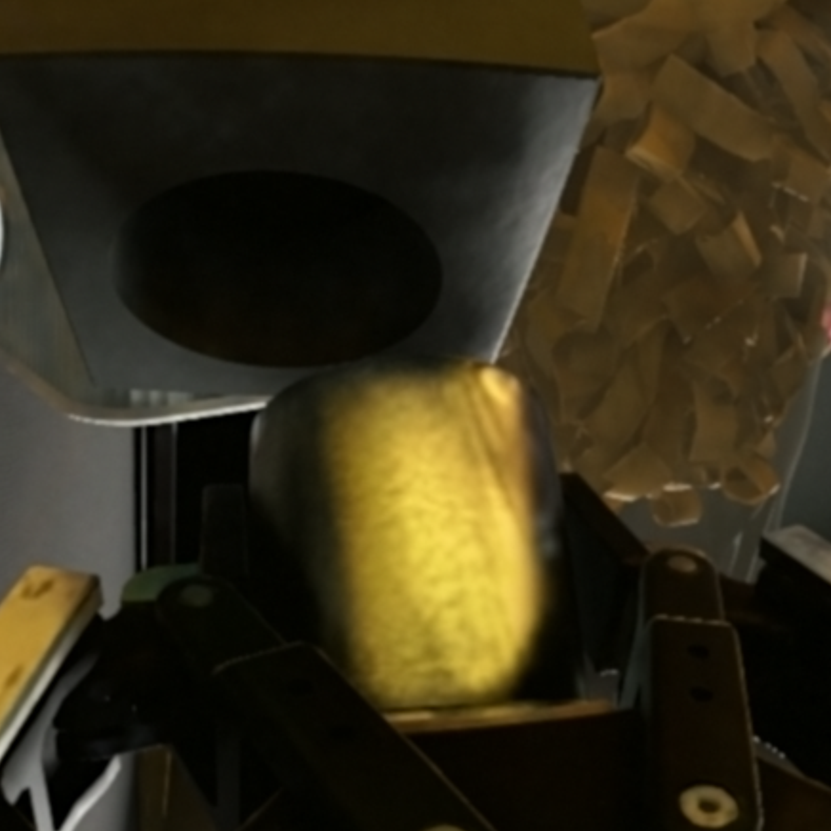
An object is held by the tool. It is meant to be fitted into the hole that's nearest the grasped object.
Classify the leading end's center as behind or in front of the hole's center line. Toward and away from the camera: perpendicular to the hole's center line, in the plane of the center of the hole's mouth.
Behind

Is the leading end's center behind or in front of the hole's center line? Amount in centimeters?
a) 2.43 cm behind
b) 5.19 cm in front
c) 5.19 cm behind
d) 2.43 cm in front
a

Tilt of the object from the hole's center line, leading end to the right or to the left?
Left

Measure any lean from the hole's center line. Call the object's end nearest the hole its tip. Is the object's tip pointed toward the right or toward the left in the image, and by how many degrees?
Toward the left, 4°

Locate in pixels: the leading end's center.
(398, 418)

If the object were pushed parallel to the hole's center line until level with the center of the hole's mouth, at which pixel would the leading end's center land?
(397, 356)

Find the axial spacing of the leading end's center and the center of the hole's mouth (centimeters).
1.39 cm

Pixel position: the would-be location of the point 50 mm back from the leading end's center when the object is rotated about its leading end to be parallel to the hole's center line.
(395, 679)

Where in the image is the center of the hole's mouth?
(274, 284)

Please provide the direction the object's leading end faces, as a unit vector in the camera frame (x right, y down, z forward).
[0.01, -0.88, 0.48]

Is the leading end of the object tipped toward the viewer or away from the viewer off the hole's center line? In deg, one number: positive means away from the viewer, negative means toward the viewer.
-2

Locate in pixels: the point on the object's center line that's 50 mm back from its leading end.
(413, 680)

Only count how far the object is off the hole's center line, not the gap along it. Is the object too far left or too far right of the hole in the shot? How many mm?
Right, 23.4 mm

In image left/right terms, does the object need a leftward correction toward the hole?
Yes

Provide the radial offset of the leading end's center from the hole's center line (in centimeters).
3.37 cm
